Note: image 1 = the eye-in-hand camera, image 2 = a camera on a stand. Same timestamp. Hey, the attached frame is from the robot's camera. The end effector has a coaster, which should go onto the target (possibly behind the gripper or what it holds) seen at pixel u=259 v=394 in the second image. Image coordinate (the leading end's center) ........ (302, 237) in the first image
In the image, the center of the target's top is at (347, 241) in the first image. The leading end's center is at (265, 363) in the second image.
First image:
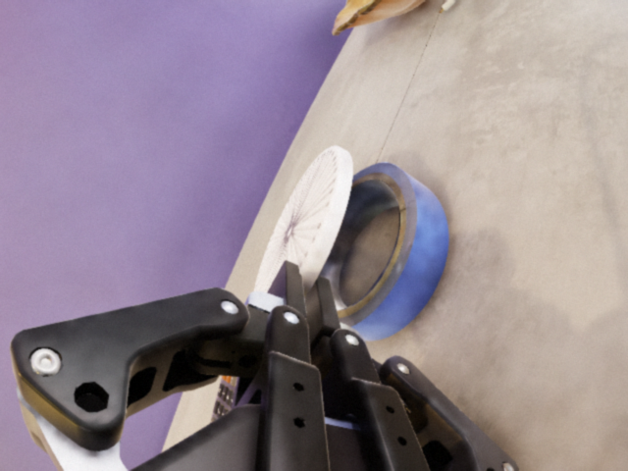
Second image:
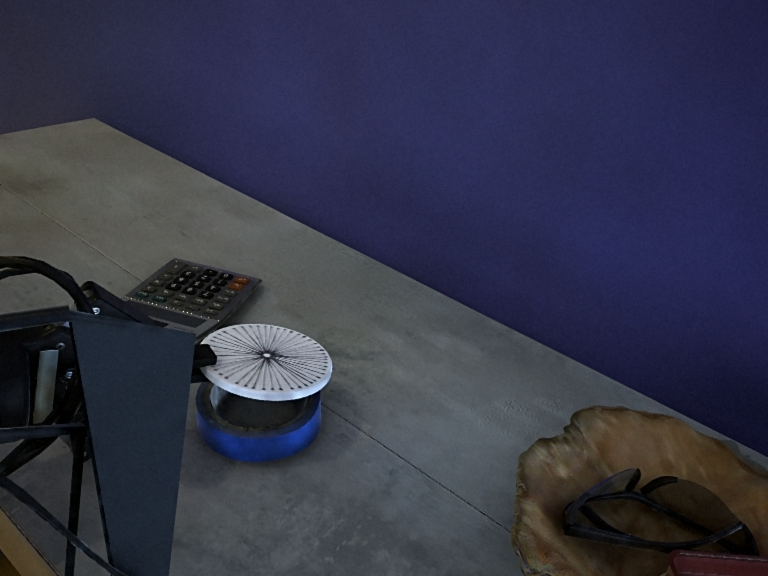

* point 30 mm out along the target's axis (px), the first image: (300, 218)
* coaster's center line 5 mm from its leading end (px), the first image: (294, 234)
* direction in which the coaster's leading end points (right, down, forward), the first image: [0.88, 0.40, 0.28]
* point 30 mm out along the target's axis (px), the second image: (260, 364)
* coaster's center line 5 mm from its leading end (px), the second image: (266, 358)
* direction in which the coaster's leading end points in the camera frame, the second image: [-0.21, 0.90, 0.39]
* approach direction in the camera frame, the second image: [-0.11, 0.84, 0.53]
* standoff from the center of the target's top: 19 mm
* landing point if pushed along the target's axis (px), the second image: (265, 381)
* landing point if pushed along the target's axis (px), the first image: (329, 250)
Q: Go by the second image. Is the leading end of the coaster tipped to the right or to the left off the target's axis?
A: left
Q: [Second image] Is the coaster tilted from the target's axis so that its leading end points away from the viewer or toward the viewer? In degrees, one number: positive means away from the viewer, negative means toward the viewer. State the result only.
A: -7
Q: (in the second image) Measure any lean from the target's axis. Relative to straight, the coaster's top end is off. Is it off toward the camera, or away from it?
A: away
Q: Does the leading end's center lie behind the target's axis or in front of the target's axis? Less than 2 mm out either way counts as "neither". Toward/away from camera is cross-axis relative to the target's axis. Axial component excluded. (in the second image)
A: behind
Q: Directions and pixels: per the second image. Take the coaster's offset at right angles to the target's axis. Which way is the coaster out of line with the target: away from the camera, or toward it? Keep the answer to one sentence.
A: It is out of line away from the camera.
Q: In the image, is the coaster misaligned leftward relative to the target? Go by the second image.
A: No
